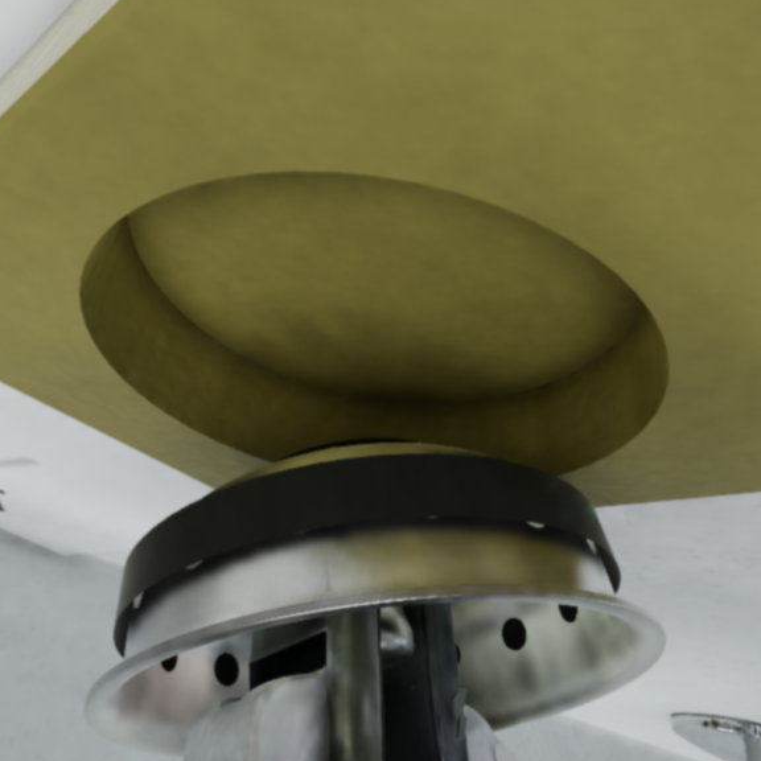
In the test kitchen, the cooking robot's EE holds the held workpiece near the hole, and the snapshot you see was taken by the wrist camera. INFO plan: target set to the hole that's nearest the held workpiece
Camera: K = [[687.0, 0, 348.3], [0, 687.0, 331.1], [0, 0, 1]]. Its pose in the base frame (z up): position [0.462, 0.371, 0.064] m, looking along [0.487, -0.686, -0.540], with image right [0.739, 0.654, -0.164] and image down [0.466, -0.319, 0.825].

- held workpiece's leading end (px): (356, 503)
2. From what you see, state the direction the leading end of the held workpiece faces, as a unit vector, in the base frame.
[-0.11, -0.27, -0.96]
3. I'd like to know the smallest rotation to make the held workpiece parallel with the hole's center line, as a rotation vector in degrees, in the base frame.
[16, -6, 0]
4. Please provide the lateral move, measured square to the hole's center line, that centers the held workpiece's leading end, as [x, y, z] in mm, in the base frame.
[-20.5, 22.0, 0.0]
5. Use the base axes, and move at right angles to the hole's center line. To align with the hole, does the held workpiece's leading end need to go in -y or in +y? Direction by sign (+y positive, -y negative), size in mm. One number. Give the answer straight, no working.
22.0
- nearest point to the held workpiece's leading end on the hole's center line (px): (352, 429)
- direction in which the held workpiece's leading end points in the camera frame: [-0.10, -0.75, 0.65]
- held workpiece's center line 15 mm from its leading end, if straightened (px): (341, 591)
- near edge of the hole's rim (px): (391, 178)
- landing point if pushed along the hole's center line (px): (362, 462)
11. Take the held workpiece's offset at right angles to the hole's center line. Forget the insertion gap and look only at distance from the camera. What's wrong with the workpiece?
Too far from the camera.
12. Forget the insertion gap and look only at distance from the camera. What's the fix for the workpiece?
Move it toward the camera.
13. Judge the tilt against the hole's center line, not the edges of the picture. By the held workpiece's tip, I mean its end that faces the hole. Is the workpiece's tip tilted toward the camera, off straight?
No.
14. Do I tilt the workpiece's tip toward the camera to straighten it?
Yes.
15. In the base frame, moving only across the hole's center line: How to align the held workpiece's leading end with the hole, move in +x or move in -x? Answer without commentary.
-x
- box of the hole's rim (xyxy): [80, 171, 668, 490]
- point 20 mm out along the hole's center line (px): (337, 515)
